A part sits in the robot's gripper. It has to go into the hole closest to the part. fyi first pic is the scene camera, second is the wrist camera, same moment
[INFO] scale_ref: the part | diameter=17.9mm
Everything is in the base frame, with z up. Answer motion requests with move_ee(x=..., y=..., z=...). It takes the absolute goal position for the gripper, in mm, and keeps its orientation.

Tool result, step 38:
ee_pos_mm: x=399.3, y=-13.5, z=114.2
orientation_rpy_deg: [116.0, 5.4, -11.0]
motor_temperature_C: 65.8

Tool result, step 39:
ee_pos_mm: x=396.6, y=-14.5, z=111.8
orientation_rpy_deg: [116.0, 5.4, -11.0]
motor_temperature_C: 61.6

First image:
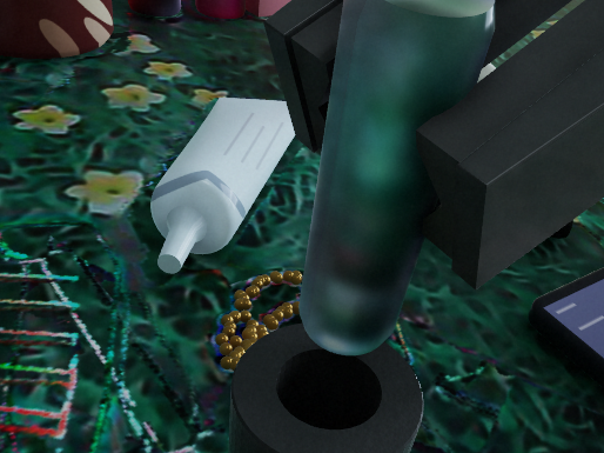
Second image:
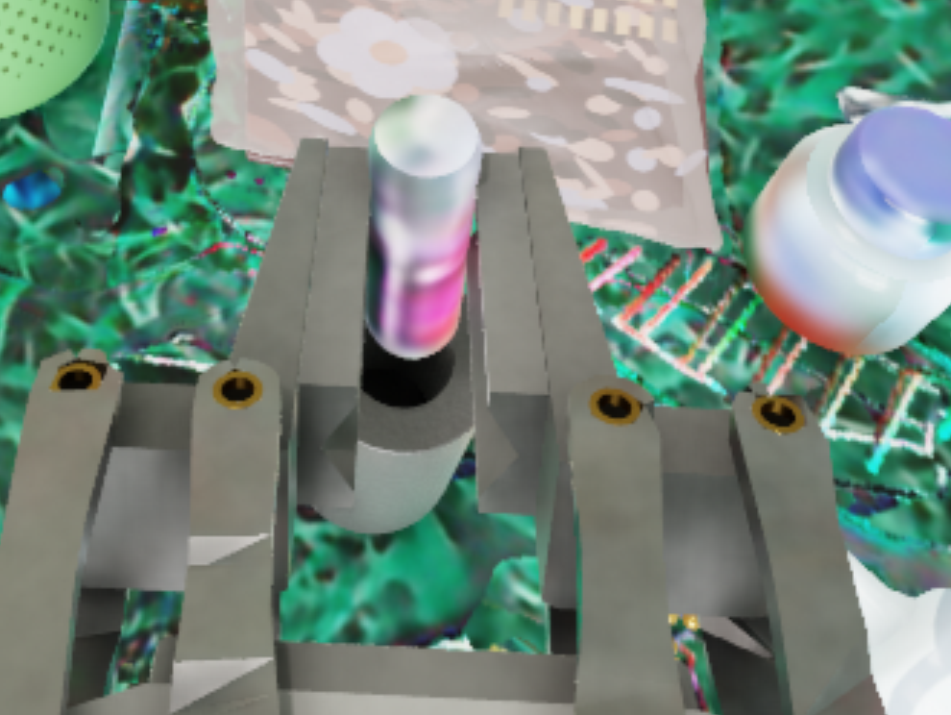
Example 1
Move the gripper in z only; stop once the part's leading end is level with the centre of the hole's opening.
move_ee(x=396.6, y=-14.5, z=93.5)
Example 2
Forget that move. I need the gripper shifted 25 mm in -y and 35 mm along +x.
move_ee(x=431.6, y=-39.5, z=111.8)
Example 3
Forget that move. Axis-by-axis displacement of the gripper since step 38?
x=-2.7, y=-1.0, z=-2.4
